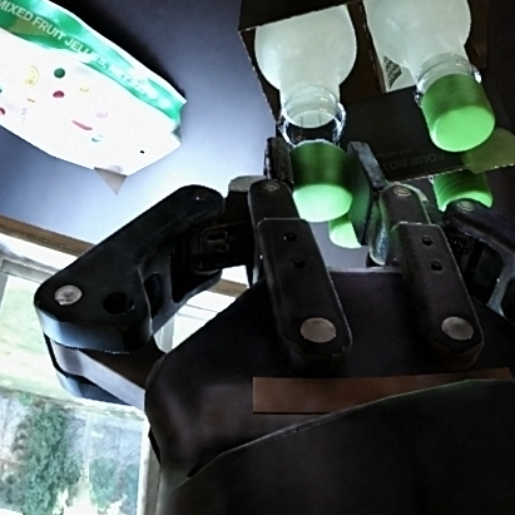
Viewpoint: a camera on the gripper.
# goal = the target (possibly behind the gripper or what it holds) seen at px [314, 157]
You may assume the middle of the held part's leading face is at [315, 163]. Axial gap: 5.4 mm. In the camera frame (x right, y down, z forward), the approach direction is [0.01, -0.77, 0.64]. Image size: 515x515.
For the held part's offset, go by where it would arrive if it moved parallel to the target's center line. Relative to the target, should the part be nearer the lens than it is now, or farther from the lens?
Farther
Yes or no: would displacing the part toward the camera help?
No
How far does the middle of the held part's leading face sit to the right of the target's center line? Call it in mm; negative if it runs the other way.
0
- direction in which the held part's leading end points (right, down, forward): [0.01, -0.79, 0.62]
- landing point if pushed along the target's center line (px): [314, 152]
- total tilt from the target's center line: 1.5°
